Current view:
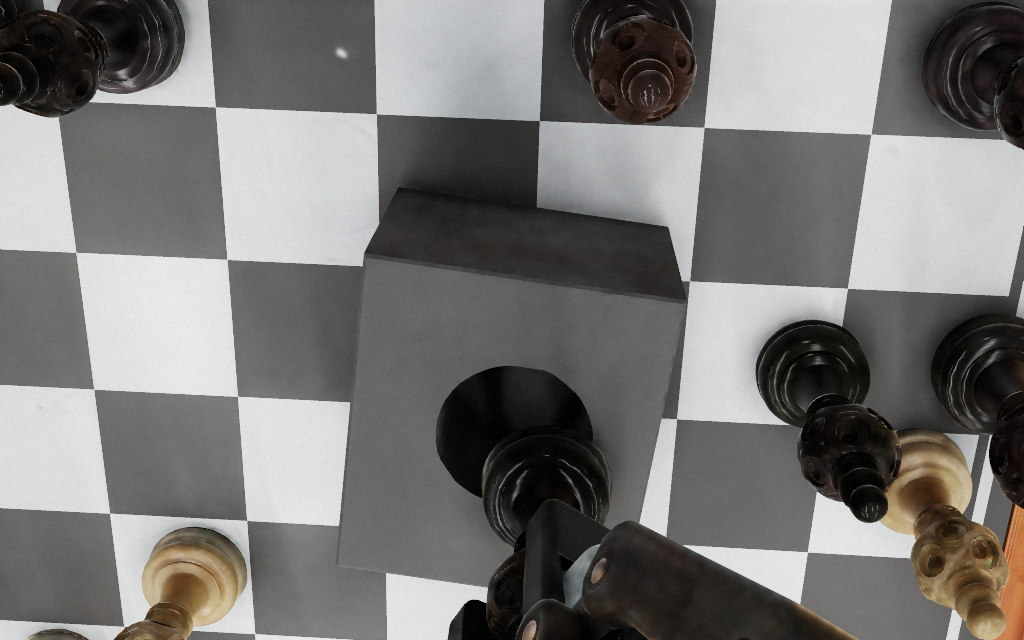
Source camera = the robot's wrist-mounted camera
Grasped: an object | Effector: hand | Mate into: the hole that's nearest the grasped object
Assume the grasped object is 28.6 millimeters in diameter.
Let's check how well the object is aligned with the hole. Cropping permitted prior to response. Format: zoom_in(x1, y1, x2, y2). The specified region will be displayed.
zoom_in(320, 280, 670, 630)
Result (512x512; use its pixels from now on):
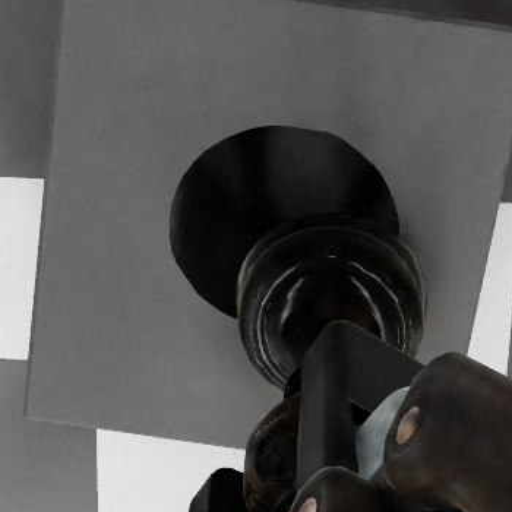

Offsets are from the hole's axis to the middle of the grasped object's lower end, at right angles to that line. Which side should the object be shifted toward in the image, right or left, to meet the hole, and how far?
Left, 7.8 mm

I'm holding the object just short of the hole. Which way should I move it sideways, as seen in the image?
Left.

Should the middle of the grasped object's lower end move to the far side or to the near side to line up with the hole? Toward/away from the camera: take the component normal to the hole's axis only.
Near side
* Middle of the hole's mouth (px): [284, 230]
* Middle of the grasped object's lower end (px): [332, 295]
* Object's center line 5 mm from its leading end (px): [331, 312]
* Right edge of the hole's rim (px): [401, 239]
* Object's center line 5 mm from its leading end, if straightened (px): [331, 312]
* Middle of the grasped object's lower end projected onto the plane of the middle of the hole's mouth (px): [333, 282]
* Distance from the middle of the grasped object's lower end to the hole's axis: 11.4 mm
